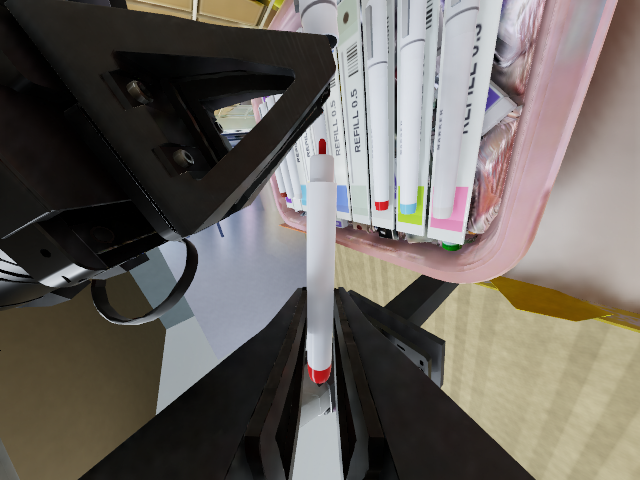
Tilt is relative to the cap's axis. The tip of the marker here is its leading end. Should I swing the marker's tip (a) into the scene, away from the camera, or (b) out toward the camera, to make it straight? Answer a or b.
b

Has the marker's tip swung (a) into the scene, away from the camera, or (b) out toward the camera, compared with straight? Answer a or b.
a

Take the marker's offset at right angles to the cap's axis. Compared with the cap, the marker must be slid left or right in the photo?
Right

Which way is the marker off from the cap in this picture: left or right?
left

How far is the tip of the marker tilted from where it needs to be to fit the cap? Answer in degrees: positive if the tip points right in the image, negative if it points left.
+10°

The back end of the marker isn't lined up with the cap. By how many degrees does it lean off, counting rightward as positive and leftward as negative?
-10°

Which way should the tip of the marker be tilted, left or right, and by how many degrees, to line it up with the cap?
Left, 10 degrees

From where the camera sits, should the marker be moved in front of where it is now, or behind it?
behind
